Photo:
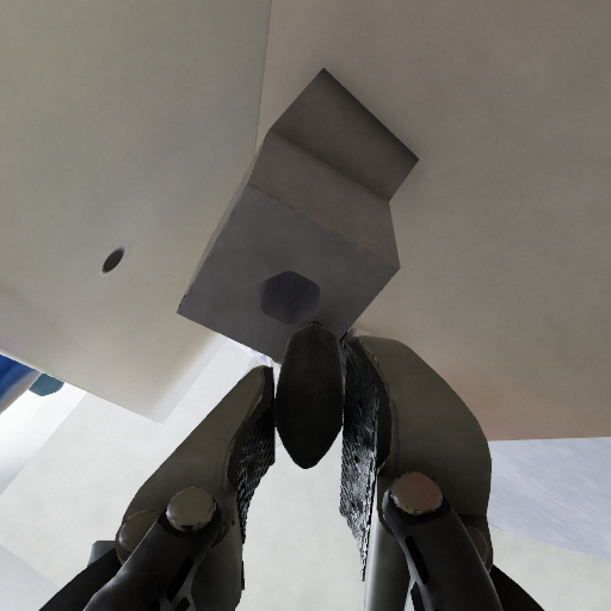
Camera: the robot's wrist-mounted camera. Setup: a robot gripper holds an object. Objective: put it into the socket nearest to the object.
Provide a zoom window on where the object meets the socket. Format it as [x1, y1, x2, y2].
[120, 230, 480, 590]
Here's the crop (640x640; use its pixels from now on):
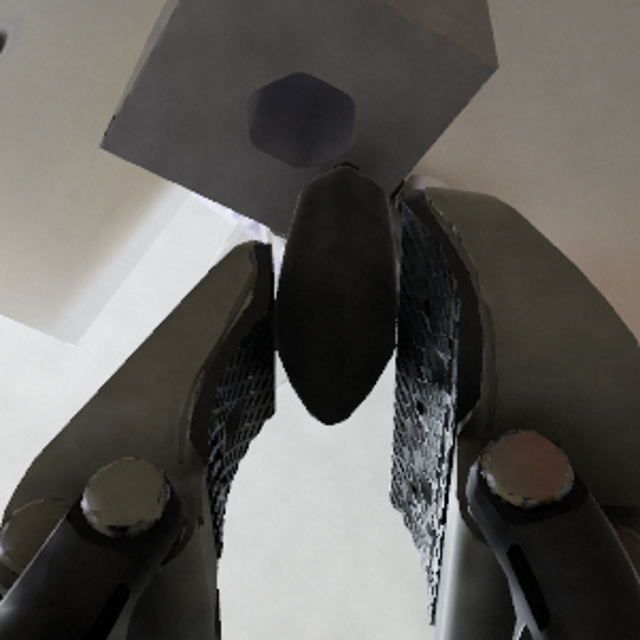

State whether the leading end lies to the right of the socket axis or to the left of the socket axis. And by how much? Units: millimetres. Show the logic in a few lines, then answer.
Leading end at (345, 174), socket at (301, 122)
Gap along the axis ≈ 2.7 mm
Pushed straight in, it lands at (346, 165)
Its miss has a component of 49.4 px to the right
Scale that way ≈ 5.42 px/mm
Offset = 49.4 / 5.42 = 9.1 mm
So: 9.1 mm right

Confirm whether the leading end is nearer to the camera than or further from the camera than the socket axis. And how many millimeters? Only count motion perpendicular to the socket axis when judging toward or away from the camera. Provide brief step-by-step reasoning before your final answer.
Leading end at (345, 174), socket at (301, 122)
Gap along the axis ≈ 2.7 mm
Pushed straight in, it lands at (346, 165)
Its miss has a component of 37.6 px further from the camera
Scale that way ≈ 4.32 px/mm
Offset = 37.6 / 4.32 = 8.7 mm
So: 8.7 mm further

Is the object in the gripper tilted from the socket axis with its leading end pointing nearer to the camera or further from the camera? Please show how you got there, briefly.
Leading end at (345, 174)
50 mm back along its center line: (332, 377)
If it were straight, that would be at (329, 399)
The difference has a component of 20.9 px nearer to the camera
At about 4.61 px/mm, that's 20.9 / 4.61 = 4.5 mm
Its back end leans asin(4.5 / 50) = 5° that way, so its leading end points further from the camera
So: further

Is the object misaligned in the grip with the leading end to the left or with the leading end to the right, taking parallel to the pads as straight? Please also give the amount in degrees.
1 degree right
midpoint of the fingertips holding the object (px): (338, 255)
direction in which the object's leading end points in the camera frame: [0.05, -0.51, 0.86]
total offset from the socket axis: 12.6 mm
